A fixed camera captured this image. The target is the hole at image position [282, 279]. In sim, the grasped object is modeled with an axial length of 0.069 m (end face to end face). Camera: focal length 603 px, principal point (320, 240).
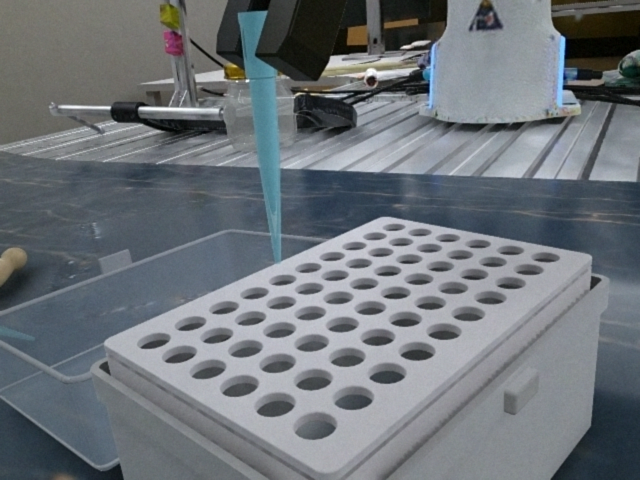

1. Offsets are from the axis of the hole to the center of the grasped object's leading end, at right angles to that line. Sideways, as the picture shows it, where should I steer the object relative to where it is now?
Further right

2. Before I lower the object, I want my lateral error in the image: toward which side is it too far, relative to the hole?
The left.

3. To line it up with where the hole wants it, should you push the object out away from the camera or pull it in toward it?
Pull in
